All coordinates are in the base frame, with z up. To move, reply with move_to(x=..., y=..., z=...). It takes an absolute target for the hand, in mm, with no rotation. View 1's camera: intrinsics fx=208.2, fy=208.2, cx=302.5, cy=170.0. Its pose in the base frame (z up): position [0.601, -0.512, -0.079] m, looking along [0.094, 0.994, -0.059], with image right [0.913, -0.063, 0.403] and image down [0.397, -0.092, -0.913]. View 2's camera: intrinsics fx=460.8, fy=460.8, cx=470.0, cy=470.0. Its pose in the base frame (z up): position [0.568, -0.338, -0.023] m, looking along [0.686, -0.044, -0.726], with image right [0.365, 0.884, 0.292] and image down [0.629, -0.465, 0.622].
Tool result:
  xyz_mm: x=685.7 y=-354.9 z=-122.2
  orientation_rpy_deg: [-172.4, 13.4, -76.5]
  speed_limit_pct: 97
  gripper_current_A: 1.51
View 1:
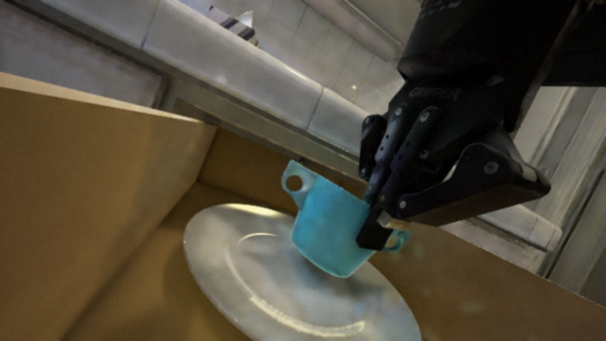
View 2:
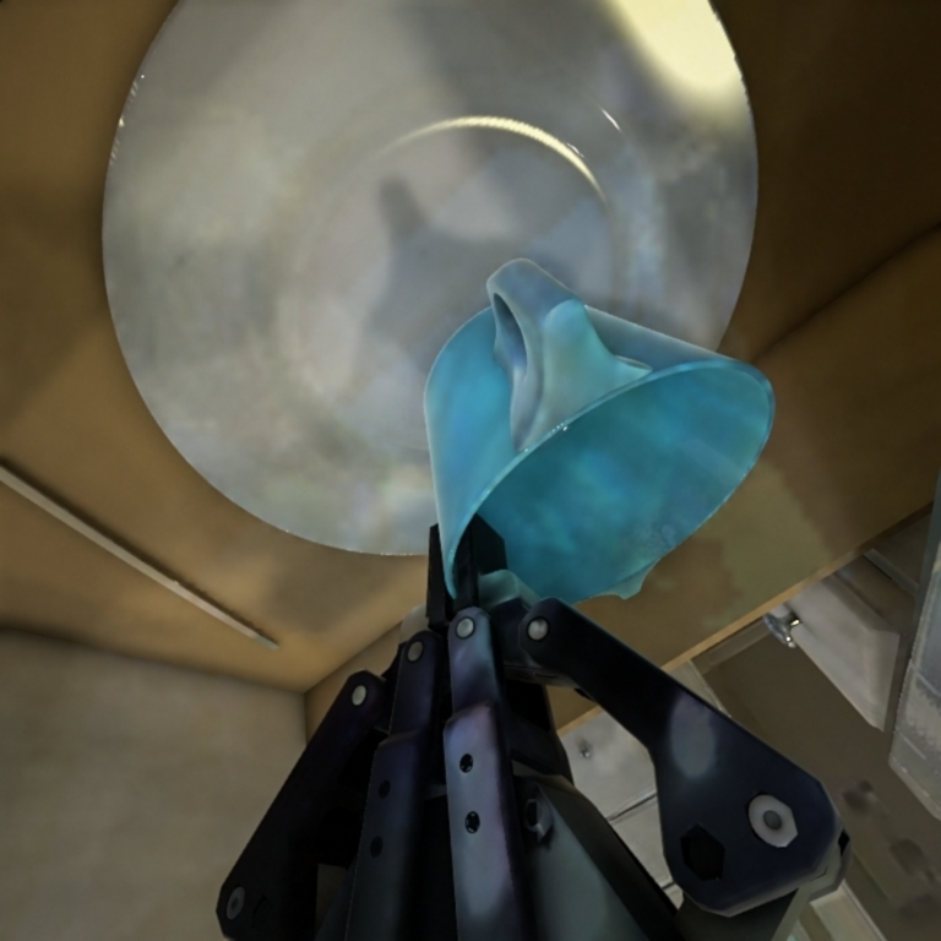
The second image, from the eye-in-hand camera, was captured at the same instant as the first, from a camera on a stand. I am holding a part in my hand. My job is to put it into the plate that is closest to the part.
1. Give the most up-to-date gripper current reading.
1.51 A
